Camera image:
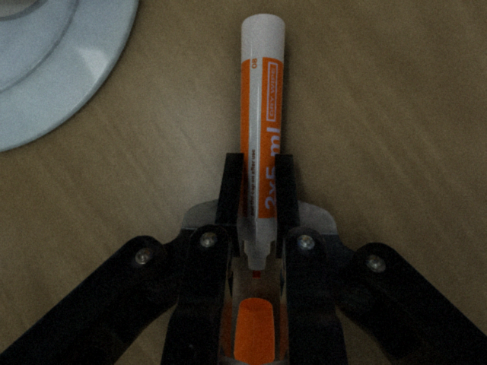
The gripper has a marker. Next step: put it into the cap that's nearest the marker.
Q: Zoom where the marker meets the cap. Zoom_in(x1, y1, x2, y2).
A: zoom_in(190, 220, 320, 350)
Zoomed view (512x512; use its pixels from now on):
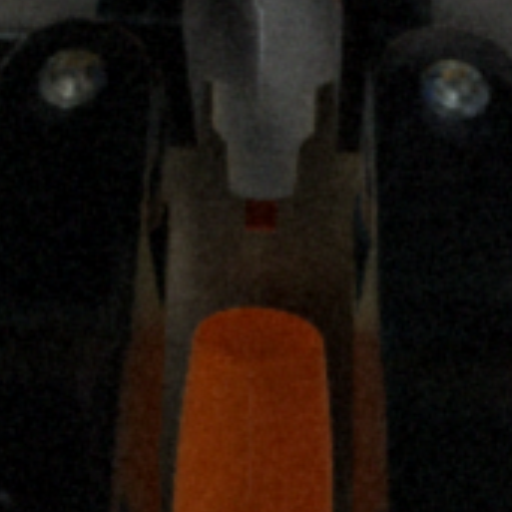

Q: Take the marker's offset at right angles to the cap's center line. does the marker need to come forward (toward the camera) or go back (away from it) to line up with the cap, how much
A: back, 2 mm

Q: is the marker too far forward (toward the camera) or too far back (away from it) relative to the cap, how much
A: too far forward, 2 mm

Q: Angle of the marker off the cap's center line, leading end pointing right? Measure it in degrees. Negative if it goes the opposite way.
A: +0.7

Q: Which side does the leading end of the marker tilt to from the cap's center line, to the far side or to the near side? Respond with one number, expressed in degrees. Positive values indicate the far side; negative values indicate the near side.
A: +2.3

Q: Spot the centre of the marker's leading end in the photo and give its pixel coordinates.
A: (260,236)

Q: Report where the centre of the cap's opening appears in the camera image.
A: (258,334)

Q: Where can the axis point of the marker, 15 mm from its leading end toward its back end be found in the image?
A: (263,106)

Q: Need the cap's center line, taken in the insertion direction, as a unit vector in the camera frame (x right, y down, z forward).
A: [-0.04, 1.00, 0.01]

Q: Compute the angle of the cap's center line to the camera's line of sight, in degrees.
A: 65.0

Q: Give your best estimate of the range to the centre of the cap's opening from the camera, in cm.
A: 13.3 cm

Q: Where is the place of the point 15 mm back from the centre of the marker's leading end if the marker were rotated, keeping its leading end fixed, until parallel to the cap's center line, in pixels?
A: (265,104)

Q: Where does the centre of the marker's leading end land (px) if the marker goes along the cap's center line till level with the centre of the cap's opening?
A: (256,342)
